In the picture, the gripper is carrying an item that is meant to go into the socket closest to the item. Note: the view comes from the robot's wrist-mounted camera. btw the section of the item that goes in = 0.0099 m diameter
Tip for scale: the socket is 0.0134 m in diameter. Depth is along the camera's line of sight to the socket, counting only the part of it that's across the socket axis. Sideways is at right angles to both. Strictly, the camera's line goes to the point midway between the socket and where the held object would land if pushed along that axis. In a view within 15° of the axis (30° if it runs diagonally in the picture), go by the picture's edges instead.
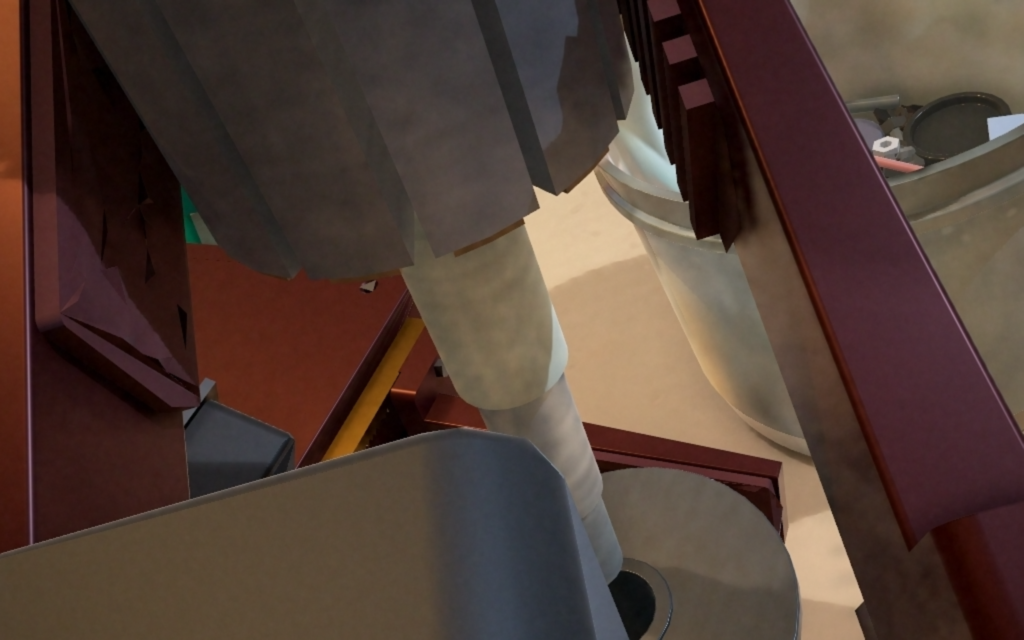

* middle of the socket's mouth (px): (610, 610)
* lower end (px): (592, 565)
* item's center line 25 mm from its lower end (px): (551, 464)
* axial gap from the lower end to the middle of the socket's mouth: 2.5 mm
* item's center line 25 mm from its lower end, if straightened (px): (533, 464)
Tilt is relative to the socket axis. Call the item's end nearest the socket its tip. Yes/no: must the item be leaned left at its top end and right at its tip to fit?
yes
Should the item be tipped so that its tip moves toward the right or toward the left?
Its tip should move toward the right.
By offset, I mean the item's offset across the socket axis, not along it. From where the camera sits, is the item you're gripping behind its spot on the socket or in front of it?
Behind
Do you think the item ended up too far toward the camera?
No
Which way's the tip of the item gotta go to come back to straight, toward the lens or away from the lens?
Toward
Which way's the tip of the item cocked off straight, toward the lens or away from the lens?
Away
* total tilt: 6°
